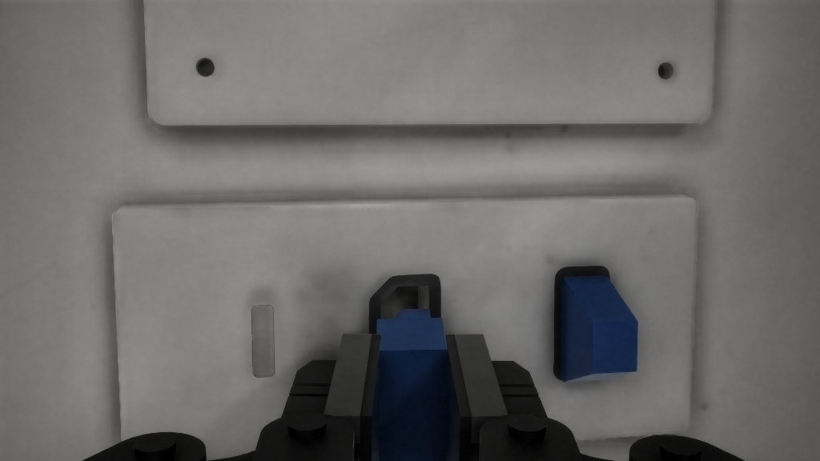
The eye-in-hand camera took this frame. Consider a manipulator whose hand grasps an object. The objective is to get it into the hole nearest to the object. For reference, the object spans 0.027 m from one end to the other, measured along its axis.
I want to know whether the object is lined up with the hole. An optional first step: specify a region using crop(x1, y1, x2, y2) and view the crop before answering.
crop(330, 231, 560, 461)
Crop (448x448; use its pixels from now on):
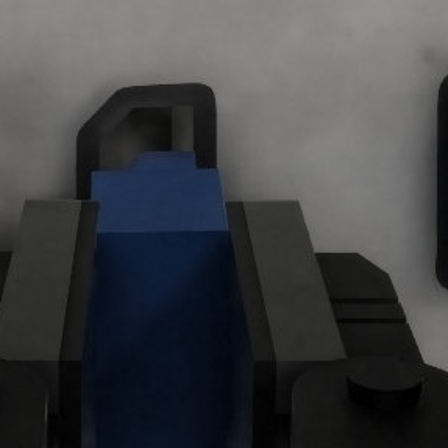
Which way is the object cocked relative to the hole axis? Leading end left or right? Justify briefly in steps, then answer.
Leading end at (156, 235)
20 mm back along its center line: (159, 313)
If it were straight, that would be at (197, 292)
The difference has a component of 37.4 px left
At about 10.96 px/mm, that's 37.4 / 10.96 = 3.4 mm
Its tail end leans asin(3.4 / 20) = 10° that way, so its leading end points right
=> Right
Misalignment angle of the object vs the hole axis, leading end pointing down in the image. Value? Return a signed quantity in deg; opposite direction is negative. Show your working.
Leading end at (156, 235)
20 mm back along its center line: (159, 313)
If it were straight, that would be at (197, 292)
The difference has a component of 20.8 px down in the image
At about 10.84 px/mm, that's 20.8 / 10.84 = 1.9 mm
Its tail end leans asin(1.9 / 20) = 5° that way, so its leading end points up in the image
=> -5
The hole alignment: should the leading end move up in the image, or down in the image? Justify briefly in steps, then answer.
Leading end at (156, 235), hole at (147, 197)
Gap along the axis ≈ 1.5 mm
Pushed straight in, it lands at (153, 232)
Its miss has a component of 34.9 px down in the image
Scale that way ≈ 9.65 px/mm
Offset = 34.9 / 9.65 = 3.6 mm
=> Up
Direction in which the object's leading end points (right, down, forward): [-0.01, -0.22, 0.98]
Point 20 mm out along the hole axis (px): (186, 248)
